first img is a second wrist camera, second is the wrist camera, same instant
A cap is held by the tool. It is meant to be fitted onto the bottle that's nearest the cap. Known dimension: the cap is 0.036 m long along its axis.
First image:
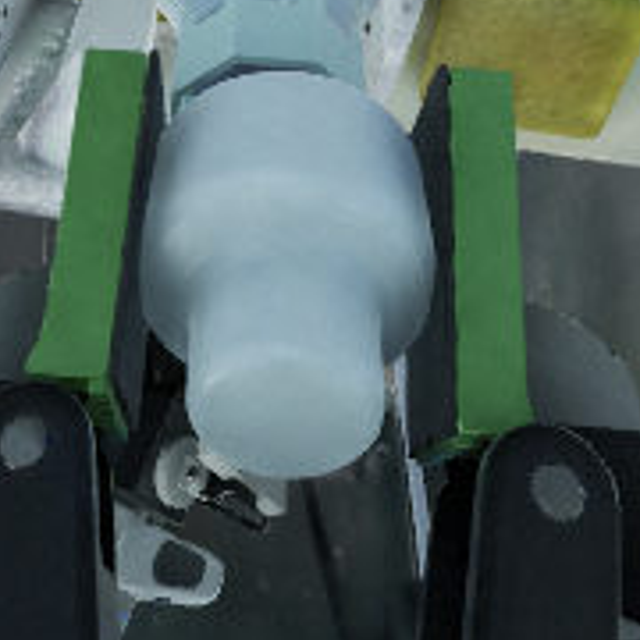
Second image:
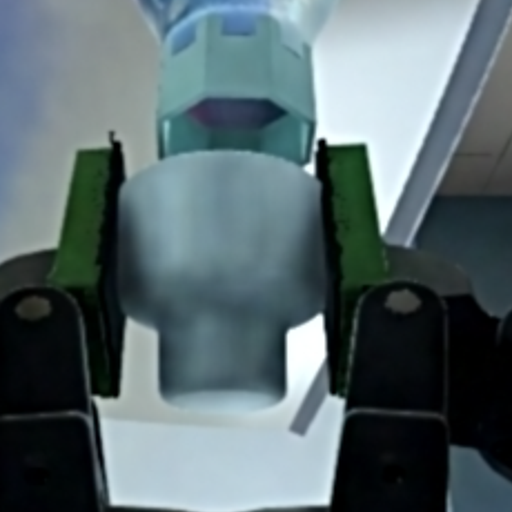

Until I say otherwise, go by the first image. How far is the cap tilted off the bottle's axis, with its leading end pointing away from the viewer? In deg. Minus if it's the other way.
8
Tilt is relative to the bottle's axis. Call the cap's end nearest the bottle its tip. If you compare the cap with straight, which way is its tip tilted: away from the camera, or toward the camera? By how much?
Away from the camera, 8 degrees
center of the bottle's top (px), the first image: (266,133)
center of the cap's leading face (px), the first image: (283,178)
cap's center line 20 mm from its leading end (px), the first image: (284,294)
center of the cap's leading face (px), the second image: (222,196)
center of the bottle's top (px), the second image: (235,143)
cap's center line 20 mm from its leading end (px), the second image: (222,307)
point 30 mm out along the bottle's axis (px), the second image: (234,293)
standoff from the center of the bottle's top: 10 mm
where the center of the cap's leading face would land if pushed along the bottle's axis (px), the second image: (223,150)
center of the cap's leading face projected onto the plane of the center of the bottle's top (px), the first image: (282,124)
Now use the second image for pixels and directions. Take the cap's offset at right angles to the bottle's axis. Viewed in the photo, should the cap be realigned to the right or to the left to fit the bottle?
Right
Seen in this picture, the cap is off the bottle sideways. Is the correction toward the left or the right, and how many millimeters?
Toward the right, 2 mm
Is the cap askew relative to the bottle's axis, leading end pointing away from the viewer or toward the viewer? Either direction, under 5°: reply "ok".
toward
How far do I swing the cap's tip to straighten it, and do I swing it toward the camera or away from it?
8°, away from the camera
